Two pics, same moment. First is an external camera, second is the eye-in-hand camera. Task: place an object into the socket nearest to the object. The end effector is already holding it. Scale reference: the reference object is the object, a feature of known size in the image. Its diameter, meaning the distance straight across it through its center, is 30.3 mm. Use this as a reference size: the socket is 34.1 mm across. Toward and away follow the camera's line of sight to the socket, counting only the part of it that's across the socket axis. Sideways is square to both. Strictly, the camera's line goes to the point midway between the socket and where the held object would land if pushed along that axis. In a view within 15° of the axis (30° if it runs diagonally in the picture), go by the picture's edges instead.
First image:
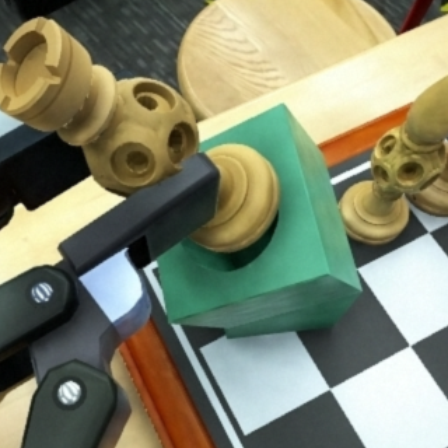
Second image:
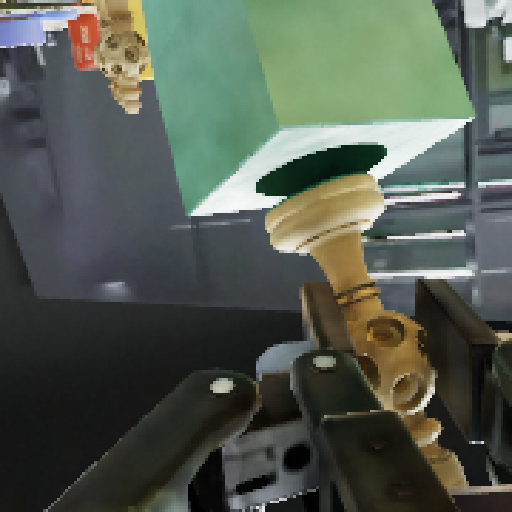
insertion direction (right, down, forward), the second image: [-0.25, -0.93, 0.28]
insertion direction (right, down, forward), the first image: [0.49, 0.12, 0.86]
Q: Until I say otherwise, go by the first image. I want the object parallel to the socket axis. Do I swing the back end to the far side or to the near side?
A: near side
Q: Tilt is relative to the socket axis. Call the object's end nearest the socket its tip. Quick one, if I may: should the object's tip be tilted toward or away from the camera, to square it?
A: Away
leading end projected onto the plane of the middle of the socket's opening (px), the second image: (313, 179)
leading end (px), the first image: (234, 203)
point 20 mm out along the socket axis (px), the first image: (192, 198)
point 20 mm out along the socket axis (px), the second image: (344, 248)
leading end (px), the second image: (318, 195)
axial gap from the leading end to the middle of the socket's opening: 4 mm
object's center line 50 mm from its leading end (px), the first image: (121, 126)
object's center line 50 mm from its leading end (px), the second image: (392, 390)
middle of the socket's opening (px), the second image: (320, 171)
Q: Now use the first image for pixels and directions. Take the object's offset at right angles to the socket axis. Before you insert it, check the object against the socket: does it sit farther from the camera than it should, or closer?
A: Closer
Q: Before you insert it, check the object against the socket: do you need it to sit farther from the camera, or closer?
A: Farther
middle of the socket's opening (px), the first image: (225, 216)
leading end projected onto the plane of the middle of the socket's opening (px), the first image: (240, 207)
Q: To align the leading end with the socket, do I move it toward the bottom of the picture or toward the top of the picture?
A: down
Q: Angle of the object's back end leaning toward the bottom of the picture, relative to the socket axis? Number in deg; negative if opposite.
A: -2
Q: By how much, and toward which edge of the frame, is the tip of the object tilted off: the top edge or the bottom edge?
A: 2° toward the bottom edge
